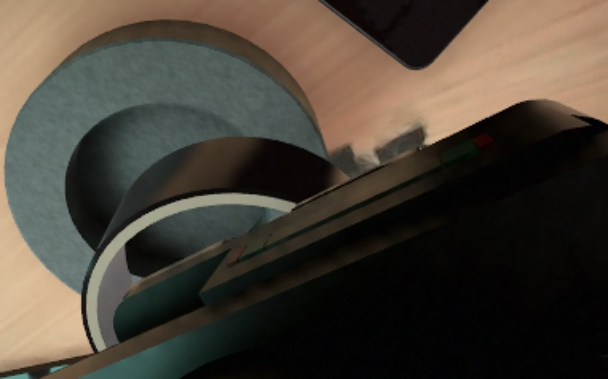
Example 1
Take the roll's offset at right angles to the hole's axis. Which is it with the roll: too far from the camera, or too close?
Too close to the camera, 15 mm.
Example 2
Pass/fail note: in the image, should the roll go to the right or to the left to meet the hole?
To the left
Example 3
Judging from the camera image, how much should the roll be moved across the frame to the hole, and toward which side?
29 mm toward the left
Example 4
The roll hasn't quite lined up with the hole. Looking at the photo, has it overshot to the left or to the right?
It has overshot to the right.
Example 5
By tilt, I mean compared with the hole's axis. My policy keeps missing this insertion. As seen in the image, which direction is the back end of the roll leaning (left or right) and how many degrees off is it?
Left, 4 degrees
